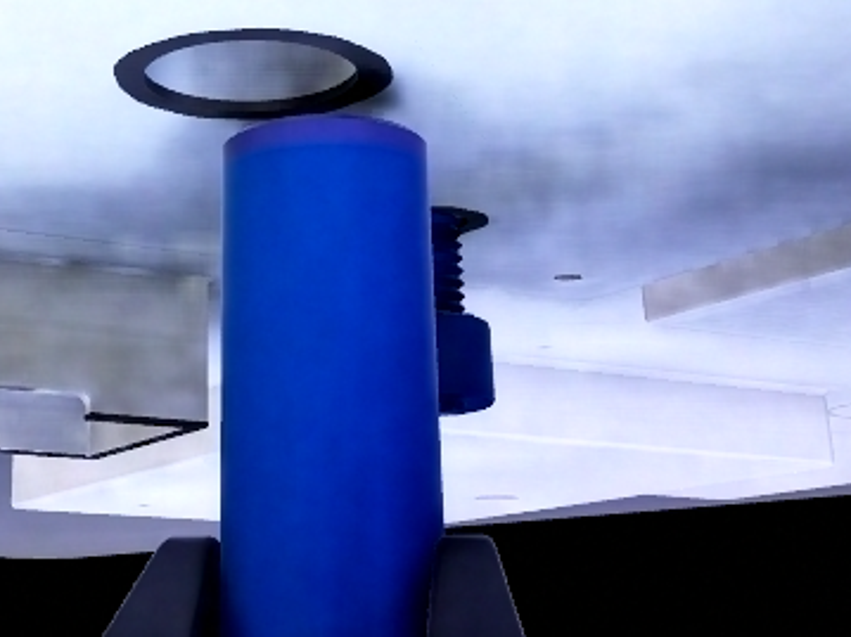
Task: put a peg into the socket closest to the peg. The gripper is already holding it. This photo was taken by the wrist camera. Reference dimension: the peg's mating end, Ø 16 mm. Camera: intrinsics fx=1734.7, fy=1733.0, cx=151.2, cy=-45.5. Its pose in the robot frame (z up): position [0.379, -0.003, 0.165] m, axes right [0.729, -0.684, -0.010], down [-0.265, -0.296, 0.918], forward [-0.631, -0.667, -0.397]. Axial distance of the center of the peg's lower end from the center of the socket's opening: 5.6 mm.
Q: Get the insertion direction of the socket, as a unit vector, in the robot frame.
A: [0.00, 0.00, -1.00]
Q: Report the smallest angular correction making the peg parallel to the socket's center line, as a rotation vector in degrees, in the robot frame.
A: [0, 0, 0]
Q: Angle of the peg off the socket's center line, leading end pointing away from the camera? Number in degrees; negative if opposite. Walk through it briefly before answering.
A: If it were straight, the peg would be seen about 73° from end-on
It's seen about 73° from end-on
Its tail end leans 73 - 73 = 0°
So: 0
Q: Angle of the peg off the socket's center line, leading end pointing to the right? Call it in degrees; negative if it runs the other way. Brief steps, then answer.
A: Leading end at [323, 143]
30 mm back along its center line: [334, 546]
If it were straight, that would be at [336, 546]
The difference has a component of 1.2 px to the left
At about 14.05 px/mm, that's 1.2 / 14.05 = 0.1 mm
Its tail end leans asin(0.1 / 30) = 0° that way
So: 0
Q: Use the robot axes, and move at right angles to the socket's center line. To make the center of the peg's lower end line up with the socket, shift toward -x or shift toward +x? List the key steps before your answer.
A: Move to the right ≈ -5.7 mm, along [0.78, -0.63, 0.00]
Move further from the camera ≈ -0.1 mm, along [-0.63, -0.78, 0.00]
x: -5.7 × 0.78 + -0.1 × -0.63 = -4.4 mm
So: -x
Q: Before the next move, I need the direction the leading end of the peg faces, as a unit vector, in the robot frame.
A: [0.00, 0.00, -1.00]
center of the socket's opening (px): [249, 77]
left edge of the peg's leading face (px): [221, 144]
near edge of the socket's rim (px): [246, 39]
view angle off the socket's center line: 71°
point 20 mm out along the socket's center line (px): [253, 328]
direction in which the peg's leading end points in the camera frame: [0.01, -0.92, 0.40]
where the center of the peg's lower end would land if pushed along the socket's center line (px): [321, 76]
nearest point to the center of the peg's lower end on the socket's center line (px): [250, 144]
